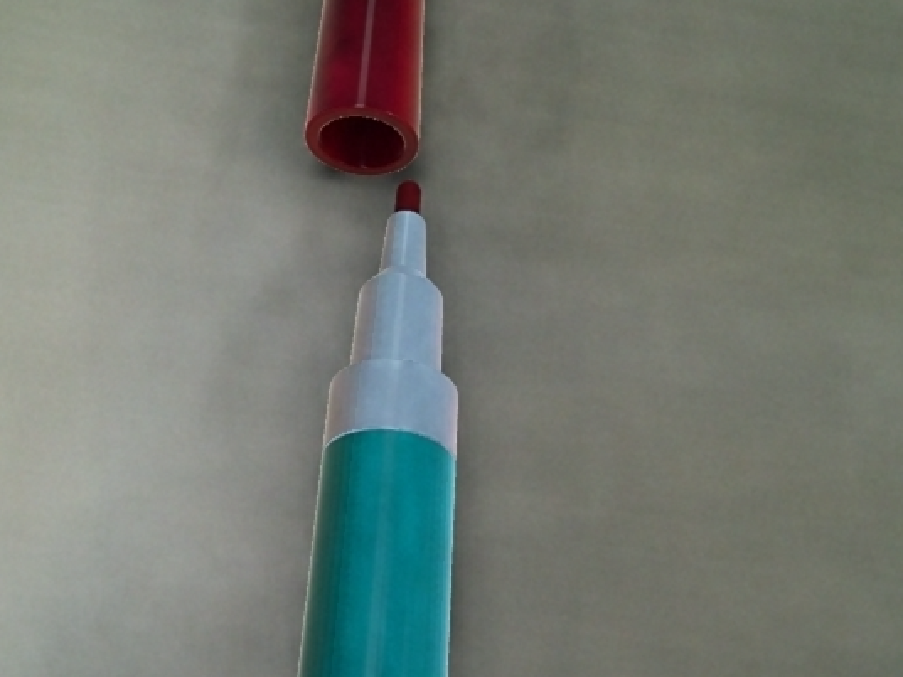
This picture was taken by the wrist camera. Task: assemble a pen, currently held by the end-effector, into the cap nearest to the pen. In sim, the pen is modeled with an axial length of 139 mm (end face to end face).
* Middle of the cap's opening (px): (361, 144)
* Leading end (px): (409, 184)
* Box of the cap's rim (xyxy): [319, 117, 403, 168]
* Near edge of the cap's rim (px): (362, 117)
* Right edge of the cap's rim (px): (404, 148)
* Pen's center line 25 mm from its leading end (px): (398, 331)
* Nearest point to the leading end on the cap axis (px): (357, 191)
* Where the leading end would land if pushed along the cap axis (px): (413, 136)
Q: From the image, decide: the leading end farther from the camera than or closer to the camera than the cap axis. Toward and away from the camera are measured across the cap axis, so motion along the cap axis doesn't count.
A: Closer
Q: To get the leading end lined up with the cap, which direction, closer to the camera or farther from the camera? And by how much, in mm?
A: 3.1 mm farther
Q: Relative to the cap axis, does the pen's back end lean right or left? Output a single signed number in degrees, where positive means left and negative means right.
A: 0
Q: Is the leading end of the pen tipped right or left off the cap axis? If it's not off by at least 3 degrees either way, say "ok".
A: ok
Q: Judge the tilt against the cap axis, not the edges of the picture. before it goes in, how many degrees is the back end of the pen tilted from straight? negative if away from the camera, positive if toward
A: +11°
